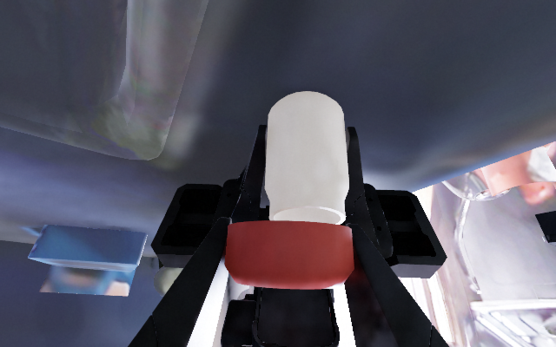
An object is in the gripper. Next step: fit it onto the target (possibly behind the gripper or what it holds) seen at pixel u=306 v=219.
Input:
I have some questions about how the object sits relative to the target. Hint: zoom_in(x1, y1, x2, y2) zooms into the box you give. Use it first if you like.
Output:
zoom_in(180, 80, 440, 340)
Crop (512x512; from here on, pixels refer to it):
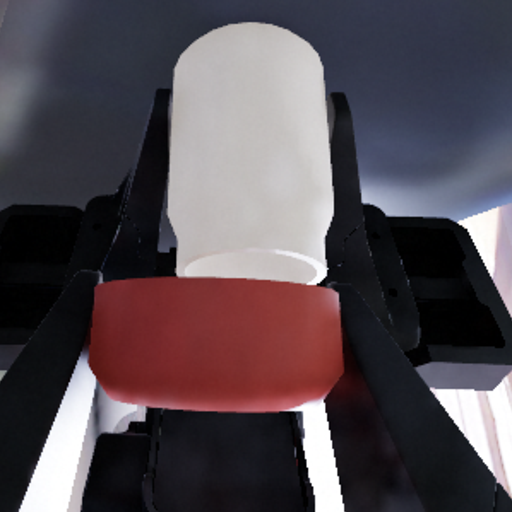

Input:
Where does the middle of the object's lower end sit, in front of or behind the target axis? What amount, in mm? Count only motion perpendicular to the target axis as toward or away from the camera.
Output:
23.2 mm in front

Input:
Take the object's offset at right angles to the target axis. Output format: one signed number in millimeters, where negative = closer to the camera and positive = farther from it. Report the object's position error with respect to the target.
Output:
-23.2

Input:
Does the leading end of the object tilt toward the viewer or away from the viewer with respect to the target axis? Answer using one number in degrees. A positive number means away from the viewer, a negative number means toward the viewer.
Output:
-9.1

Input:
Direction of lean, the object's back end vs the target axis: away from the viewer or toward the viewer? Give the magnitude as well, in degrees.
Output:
9.1 degrees away

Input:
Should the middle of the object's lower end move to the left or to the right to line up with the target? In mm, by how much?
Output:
7.0 mm right

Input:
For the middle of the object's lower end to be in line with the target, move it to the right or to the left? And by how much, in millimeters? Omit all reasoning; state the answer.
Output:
7.0 mm right

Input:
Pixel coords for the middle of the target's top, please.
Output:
[249, 274]

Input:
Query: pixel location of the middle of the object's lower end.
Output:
[214, 294]

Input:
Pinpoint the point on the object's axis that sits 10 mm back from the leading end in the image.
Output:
[213, 354]

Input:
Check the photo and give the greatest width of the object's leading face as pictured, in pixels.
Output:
245

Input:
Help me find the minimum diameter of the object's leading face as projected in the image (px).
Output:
28

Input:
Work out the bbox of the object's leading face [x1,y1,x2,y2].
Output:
[93, 276, 338, 305]

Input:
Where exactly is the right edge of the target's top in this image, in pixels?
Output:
[326, 276]

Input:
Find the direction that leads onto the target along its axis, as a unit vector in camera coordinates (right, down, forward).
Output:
[0.04, -0.88, 0.47]

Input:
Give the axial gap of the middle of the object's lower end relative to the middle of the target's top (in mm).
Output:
10.9

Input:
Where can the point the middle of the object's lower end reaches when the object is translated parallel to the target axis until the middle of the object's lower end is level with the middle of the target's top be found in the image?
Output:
[215, 236]

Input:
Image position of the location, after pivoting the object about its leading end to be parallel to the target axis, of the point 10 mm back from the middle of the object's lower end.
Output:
[213, 353]

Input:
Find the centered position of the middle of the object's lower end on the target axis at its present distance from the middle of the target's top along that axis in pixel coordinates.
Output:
[250, 323]

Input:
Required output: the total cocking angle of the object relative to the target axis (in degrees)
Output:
9.1

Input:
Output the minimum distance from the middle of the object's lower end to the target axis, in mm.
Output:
24.2
